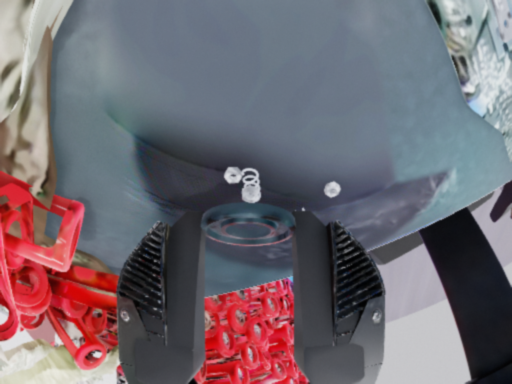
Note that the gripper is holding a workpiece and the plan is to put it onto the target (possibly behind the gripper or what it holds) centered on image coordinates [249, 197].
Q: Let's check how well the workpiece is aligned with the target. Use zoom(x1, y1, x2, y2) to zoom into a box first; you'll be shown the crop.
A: zoom(190, 140, 330, 280)
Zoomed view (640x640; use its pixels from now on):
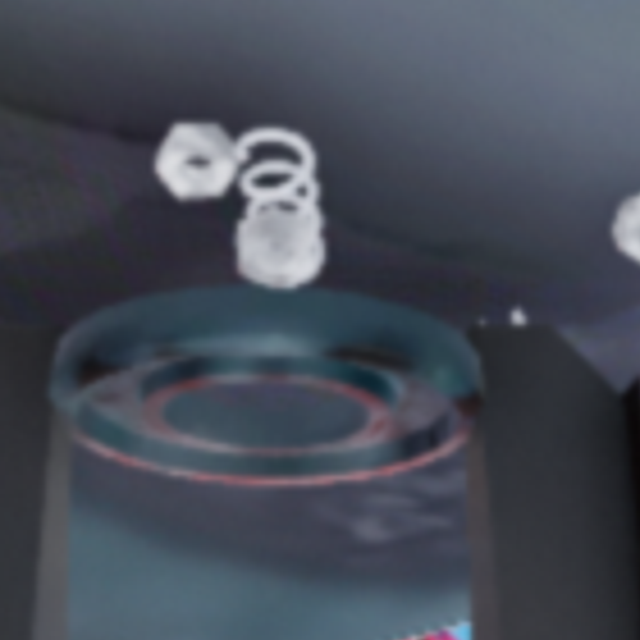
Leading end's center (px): (267,375)
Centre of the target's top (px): (273,260)
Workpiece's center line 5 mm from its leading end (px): (266,418)
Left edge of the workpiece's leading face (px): (57,369)
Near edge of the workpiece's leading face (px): (266,283)
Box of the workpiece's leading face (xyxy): [56, 285, 479, 439]
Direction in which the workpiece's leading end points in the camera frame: [0.01, -0.88, 0.47]
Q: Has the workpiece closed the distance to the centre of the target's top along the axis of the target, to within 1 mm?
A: No
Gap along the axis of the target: 17.9 mm
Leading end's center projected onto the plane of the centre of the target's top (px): (268,263)
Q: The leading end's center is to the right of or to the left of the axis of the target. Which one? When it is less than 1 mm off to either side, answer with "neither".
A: neither
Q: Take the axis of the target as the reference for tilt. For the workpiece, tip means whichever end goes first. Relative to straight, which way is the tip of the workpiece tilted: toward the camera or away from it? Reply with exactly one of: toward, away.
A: toward
